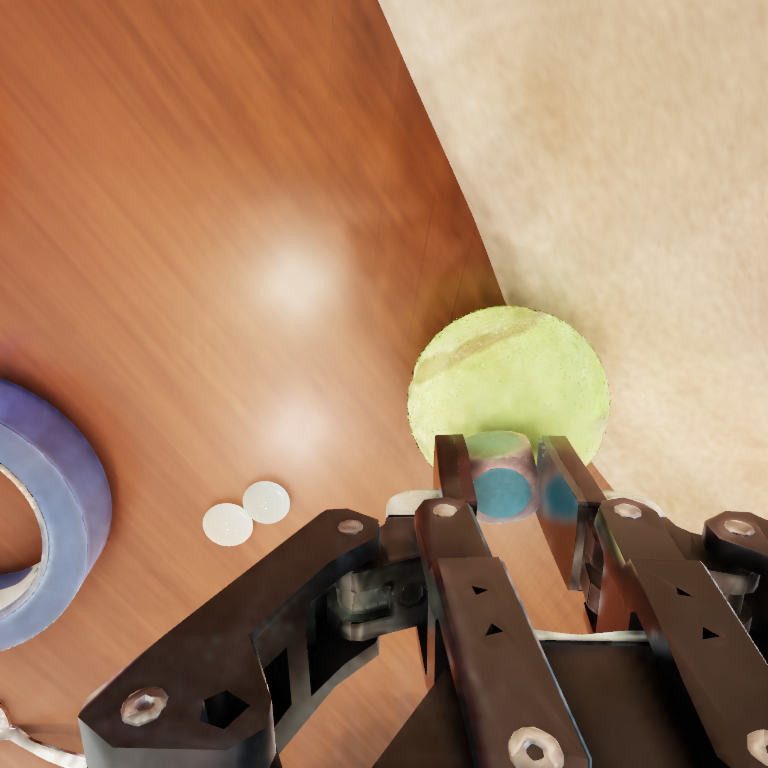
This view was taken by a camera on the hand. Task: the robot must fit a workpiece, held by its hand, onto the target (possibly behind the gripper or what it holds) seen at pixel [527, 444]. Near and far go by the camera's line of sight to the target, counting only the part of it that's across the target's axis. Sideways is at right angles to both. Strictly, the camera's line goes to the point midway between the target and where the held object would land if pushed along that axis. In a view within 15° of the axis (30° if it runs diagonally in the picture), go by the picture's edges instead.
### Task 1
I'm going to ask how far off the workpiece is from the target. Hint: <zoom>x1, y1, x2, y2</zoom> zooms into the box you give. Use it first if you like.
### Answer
<zoom>400, 350, 610, 560</zoom>
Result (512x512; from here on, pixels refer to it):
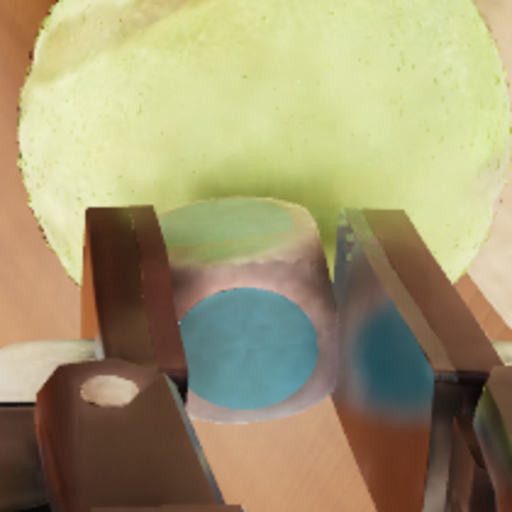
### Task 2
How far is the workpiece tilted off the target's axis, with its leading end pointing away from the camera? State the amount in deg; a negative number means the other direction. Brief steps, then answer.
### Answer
Leading end at (223, 269)
10 mm back along its center line: (236, 302)
If it were straight, that would be at (238, 311)
The difference has a component of 8.9 px closer to the camera
At about 7.99 px/mm, that's 8.9 / 7.99 = 1.1 mm
Its back end leans asin(1.1 / 10) = 6° that way, so its leading end points farther from the camera
Answer: 6
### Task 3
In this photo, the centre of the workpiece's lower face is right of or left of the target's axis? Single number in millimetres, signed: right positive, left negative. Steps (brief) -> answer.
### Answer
Leading end at (223, 269), target at (309, 229)
Gap along the axis ≈ 1.2 mm
Pushed straight on, it lands at (222, 264)
Its miss has a component of 94.4 px left
Scale that way ≈ 8.69 px/mm
Offset = 94.4 / 8.69 = 10.9 mm
Answer: -10.9
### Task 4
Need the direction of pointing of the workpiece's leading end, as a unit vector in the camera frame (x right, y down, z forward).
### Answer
[0.02, -0.25, 0.97]
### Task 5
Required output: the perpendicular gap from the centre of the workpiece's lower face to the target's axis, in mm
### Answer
10.9 mm
